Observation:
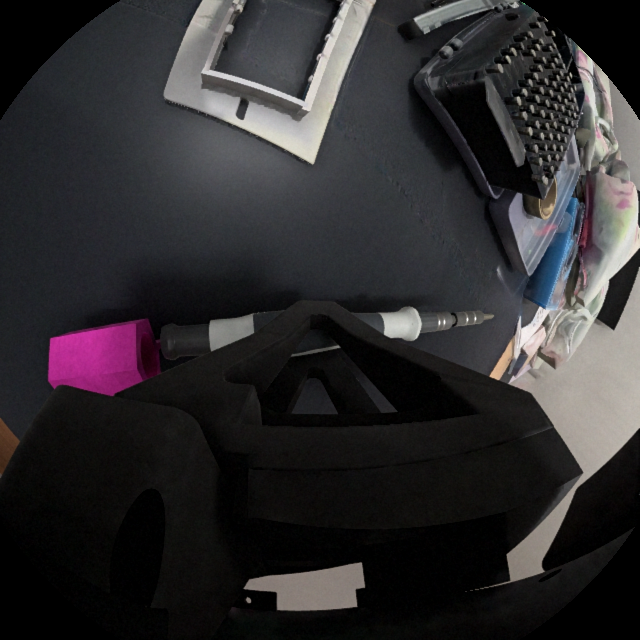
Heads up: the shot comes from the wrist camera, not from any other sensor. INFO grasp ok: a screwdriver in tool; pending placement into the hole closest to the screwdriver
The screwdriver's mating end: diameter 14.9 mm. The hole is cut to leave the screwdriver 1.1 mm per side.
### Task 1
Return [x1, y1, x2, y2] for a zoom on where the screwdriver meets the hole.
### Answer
[120, 280, 260, 420]
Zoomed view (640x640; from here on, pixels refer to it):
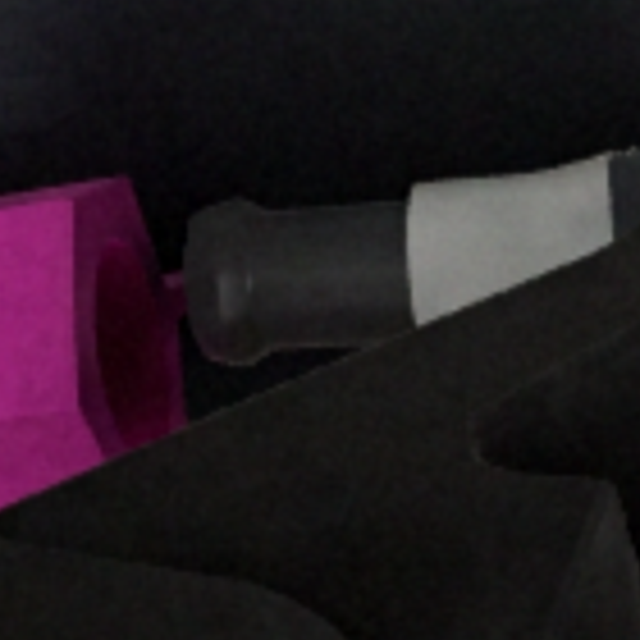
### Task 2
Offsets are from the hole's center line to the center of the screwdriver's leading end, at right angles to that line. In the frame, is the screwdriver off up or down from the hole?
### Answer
up
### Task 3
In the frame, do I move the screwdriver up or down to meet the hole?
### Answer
down
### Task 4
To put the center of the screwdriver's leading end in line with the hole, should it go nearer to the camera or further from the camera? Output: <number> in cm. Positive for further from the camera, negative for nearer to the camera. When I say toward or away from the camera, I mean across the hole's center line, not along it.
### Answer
-0.76
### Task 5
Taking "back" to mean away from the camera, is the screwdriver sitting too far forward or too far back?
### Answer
too far back
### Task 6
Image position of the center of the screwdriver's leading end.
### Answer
(207, 283)
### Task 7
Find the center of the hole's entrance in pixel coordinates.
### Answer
(134, 352)
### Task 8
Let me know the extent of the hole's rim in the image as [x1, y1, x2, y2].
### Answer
[93, 239, 169, 466]
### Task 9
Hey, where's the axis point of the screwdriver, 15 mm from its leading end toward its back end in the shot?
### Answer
(380, 272)
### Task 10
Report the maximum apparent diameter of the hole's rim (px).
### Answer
230 px
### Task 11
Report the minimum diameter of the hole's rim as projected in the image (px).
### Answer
68 px
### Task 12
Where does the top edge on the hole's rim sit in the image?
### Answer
(117, 239)
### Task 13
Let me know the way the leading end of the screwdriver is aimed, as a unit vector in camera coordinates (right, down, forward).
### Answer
[-0.96, 0.07, -0.26]
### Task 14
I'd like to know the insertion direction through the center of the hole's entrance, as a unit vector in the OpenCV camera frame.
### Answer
[-0.93, 0.14, -0.34]
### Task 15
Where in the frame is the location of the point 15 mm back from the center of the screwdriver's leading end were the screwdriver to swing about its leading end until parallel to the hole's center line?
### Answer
(380, 257)
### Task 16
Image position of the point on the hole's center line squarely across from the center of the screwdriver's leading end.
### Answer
(192, 344)
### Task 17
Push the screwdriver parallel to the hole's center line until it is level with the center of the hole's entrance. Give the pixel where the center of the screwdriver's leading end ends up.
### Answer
(152, 291)
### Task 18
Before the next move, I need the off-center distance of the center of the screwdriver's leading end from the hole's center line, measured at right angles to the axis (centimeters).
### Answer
0.88 cm
